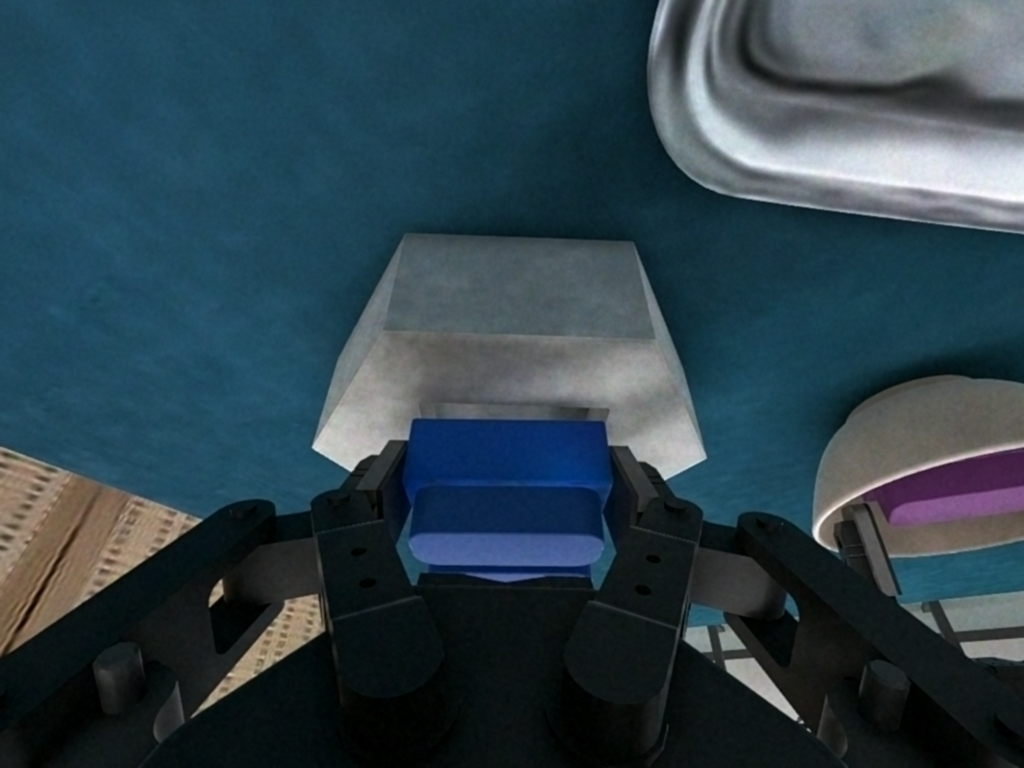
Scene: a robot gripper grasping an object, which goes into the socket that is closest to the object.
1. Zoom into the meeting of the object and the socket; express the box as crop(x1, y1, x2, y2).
crop(330, 190, 760, 620)
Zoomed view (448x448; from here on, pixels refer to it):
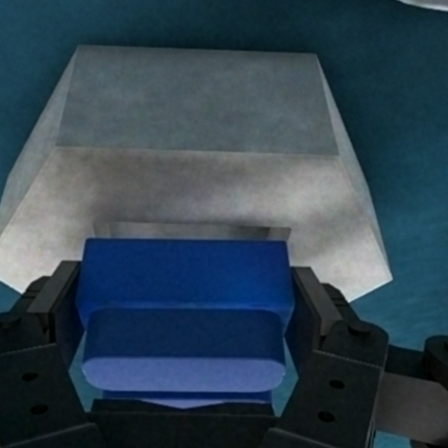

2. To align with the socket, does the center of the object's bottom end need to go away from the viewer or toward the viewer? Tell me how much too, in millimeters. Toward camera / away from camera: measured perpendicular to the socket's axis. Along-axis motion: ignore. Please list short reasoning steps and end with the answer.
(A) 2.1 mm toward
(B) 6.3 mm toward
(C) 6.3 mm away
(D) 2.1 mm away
Leading end at (186, 288), socket at (189, 275)
Gap along the axis ≈ 8.6 mm
Pushed straight in, it lands at (186, 266)
Its miss has a component of 8.8 px toward the viewer
Scale that way ≈ 1.4 px/mm
Offset = 8.8 / 1.4 = 6.3 mm
=> C

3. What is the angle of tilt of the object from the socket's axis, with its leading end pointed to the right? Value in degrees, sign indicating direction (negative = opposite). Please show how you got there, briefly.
Leading end at (186, 288)
30 mm back along its center line: (184, 374)
If it were straight, that would be at (185, 374)
The difference has a component of 0.6 px to the left
At about 3.23 px/mm, that's 0.6 / 3.23 = 0.2 mm
Its rear end leans asin(0.2 / 30) = 0° that way
=> 0

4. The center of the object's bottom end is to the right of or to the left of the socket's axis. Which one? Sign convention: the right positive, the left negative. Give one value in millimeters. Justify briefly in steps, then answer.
Leading end at (186, 288), socket at (189, 275)
Gap along the axis ≈ 8.6 mm
Pushed straight in, it lands at (186, 266)
Its miss has a component of 2.5 px to the left
Scale that way ≈ 2.77 px/mm
Offset = 2.5 / 2.77 = 0.9 mm
=> -0.9

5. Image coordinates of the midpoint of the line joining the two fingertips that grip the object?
(185, 295)

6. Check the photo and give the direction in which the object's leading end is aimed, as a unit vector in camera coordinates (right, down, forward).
[0.01, -0.78, 0.63]
